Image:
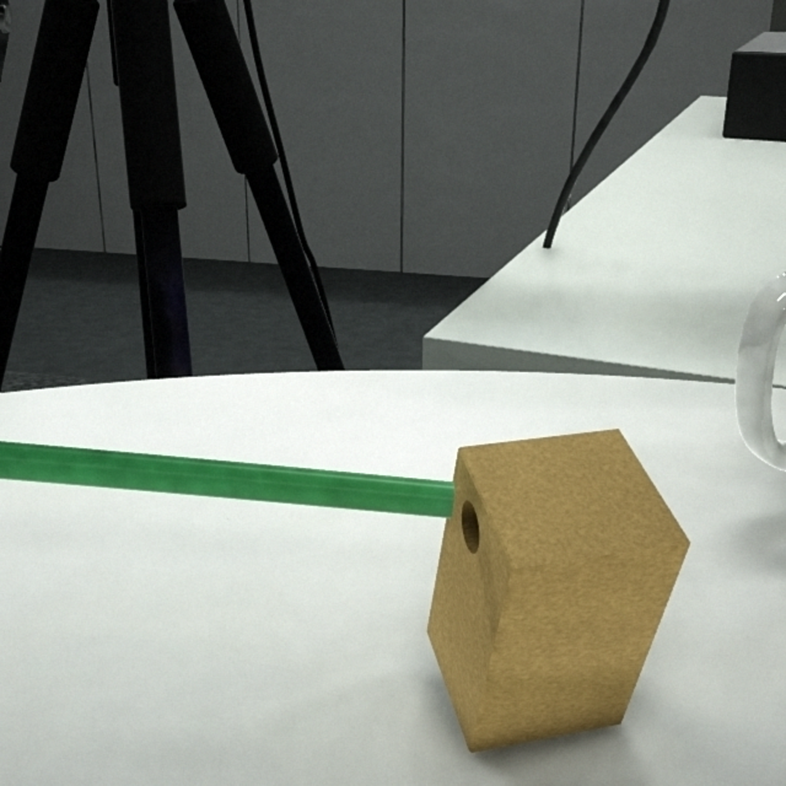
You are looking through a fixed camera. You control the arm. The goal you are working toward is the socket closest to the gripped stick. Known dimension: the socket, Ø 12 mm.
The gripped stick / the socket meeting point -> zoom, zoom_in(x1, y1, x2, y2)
zoom_in(300, 370, 520, 590)
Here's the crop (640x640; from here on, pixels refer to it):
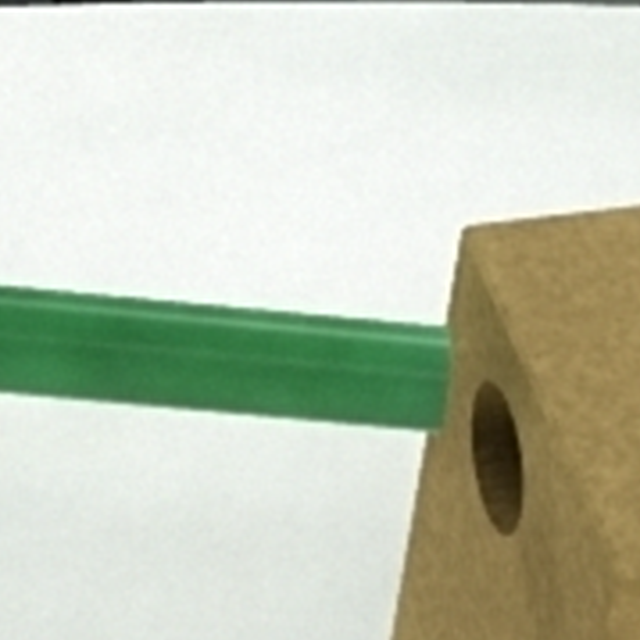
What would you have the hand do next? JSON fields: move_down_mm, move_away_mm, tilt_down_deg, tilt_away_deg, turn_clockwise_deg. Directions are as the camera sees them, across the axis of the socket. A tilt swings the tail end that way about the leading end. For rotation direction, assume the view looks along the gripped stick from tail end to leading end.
{"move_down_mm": 6.4, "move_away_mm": 4.1, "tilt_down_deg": 12, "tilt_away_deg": -11, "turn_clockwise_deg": 0}
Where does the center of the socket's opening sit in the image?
(496,458)
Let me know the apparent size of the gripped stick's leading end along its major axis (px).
108 px
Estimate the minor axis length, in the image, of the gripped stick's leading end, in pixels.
12 px
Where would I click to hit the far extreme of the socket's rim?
(473,460)
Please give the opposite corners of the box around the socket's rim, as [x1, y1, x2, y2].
[471, 380, 523, 536]
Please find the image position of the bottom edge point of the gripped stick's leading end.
(439,433)
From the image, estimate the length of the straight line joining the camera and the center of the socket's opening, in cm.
23.9 cm
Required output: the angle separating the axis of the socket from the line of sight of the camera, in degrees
72.0°
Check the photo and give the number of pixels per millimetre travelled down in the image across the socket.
13.3
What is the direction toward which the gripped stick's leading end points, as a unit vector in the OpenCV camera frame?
[1.00, 0.09, 0.05]
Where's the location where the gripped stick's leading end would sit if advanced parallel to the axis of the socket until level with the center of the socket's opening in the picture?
(501,372)
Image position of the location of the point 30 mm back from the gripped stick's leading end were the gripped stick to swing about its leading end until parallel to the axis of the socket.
(49,430)
